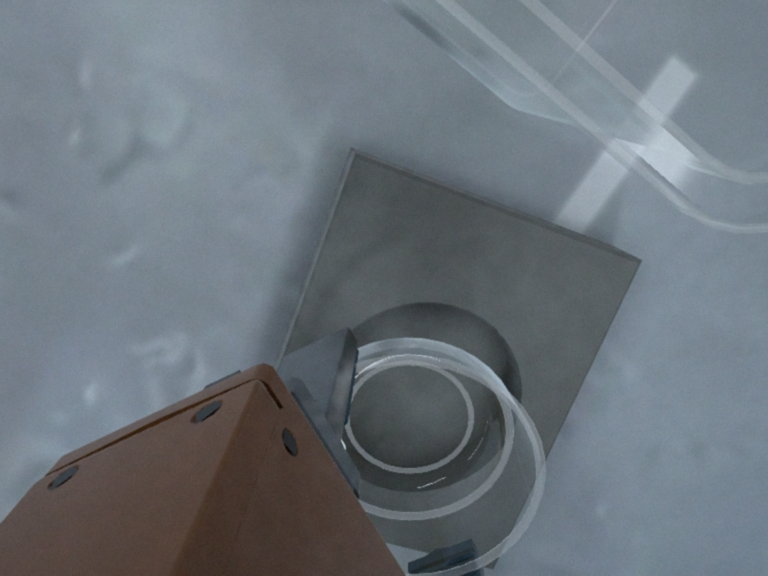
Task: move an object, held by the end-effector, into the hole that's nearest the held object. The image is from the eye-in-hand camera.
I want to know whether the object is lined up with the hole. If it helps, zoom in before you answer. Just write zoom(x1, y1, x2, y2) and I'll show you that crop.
zoom(210, 206, 580, 576)
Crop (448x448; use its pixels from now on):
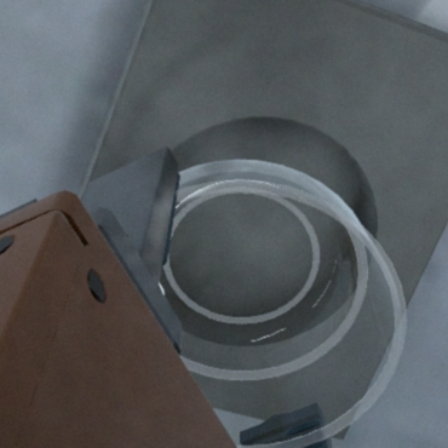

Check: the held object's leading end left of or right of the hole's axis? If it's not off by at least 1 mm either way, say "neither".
left

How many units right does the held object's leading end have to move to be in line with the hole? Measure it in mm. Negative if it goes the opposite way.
5.8

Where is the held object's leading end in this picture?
[240, 254]

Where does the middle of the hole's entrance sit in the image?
[255, 236]

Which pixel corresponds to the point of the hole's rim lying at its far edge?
[289, 338]

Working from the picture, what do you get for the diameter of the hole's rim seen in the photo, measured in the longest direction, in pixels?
252 px

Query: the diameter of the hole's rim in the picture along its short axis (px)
225 px

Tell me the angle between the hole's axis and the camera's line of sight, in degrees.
28.0°

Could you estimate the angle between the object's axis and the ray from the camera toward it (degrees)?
31.6°

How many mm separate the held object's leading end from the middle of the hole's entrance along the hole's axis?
9.5 mm

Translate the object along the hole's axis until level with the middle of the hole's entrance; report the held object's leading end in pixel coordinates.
[236, 239]

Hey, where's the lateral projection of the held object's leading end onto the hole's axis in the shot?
[260, 251]

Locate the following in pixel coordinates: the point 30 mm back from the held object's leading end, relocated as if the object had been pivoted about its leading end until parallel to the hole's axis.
[257, 309]
